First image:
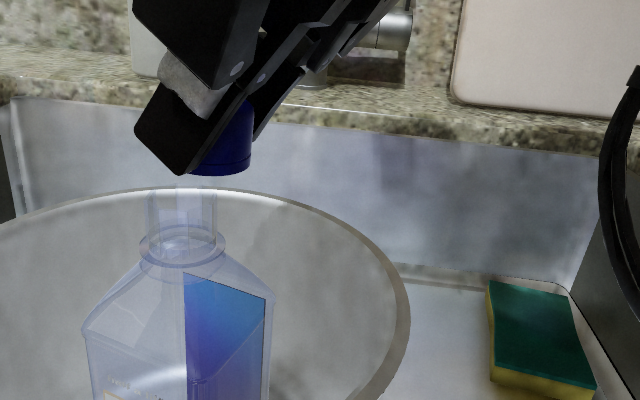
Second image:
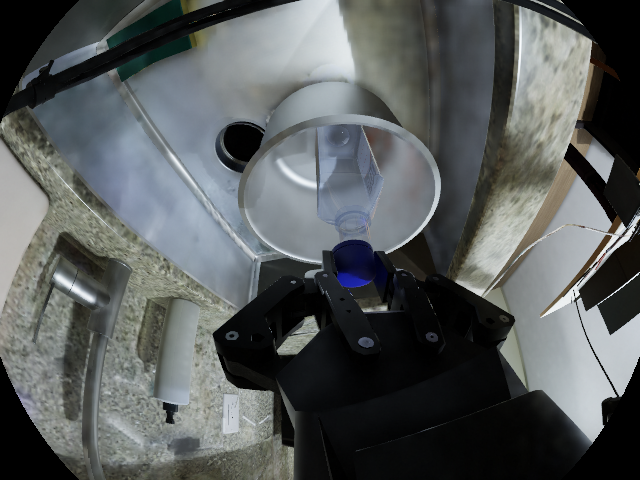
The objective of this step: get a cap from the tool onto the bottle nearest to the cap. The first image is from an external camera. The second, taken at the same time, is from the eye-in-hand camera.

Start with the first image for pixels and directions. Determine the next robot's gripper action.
Tilt the cap's rear end 3.5° left, pivoting on its leading end. Shift the cap 9.1 mm left. Then push it straight on.
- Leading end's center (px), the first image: x=206, y=158
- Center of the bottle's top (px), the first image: x=181, y=196
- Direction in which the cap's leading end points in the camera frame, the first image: [-0.15, 0.89, 0.42]
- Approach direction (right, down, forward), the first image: [-0.09, 0.91, 0.42]
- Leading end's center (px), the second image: x=352, y=253
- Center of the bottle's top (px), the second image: x=356, y=243
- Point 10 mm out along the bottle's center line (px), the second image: x=357, y=253
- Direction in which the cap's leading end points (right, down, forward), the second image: [-0.02, -0.76, 0.65]
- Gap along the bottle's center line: 14.4 mm
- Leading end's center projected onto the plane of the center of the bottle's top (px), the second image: x=349, y=237
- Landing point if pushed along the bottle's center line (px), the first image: x=206, y=194
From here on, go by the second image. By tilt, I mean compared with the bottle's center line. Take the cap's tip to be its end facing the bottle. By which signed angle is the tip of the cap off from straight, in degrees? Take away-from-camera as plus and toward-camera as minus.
+3.7°
